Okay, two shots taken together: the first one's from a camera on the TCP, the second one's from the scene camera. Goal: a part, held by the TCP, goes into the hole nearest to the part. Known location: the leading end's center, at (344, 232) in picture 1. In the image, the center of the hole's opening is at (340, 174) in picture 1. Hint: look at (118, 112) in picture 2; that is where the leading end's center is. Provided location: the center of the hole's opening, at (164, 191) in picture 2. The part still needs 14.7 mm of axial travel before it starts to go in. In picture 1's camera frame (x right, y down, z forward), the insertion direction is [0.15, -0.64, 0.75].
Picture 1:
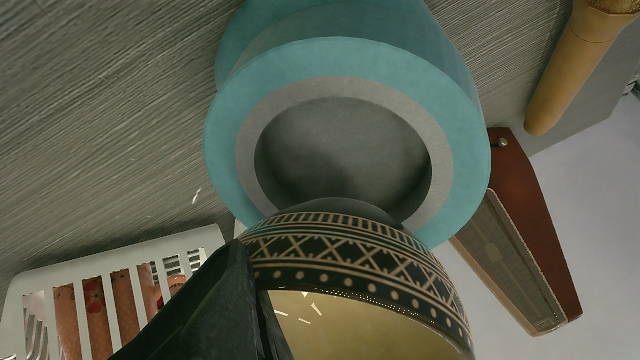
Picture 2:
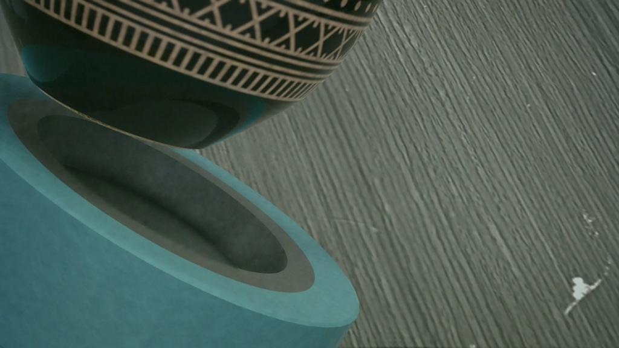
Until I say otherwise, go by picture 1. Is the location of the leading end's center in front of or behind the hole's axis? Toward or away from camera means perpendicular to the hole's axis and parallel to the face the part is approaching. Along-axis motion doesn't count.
behind

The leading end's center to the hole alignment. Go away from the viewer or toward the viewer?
toward

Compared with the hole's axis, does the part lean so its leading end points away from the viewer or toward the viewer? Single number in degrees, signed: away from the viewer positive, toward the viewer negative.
-8

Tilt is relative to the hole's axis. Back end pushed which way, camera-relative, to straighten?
Toward the camera.

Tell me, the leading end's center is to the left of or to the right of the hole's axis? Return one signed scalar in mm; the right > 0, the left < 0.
6

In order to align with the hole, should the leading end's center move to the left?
yes
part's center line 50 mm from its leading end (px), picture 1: (327, 333)
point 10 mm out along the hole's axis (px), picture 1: (338, 188)
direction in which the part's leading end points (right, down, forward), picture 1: [0.17, -0.74, 0.65]
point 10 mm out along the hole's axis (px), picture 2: (181, 163)
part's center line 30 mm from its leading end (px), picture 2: (157, 15)
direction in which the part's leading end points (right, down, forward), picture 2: [-0.39, 0.90, 0.19]
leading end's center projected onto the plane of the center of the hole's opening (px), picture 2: (93, 155)
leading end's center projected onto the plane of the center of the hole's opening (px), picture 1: (347, 211)

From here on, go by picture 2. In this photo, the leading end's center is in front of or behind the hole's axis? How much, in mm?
in front, 5 mm

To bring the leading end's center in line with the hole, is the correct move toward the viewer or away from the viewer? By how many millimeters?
away, 5 mm
